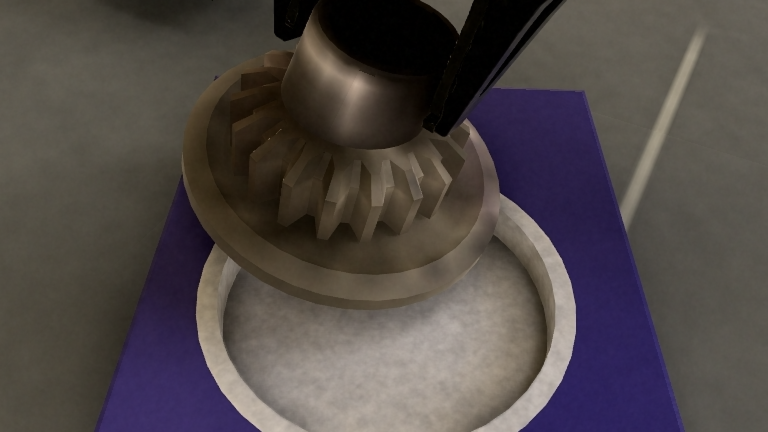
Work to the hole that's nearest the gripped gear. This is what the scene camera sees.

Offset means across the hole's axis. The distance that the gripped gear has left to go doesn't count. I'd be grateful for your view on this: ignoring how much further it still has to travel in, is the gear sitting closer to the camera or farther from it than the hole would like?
farther
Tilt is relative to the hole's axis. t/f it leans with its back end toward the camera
true
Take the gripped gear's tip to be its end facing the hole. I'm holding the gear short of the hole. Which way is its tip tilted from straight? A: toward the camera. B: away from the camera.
B
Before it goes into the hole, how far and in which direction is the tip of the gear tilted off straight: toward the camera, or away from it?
5° away from the camera
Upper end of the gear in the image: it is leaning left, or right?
right
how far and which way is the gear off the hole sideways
11.0 mm left
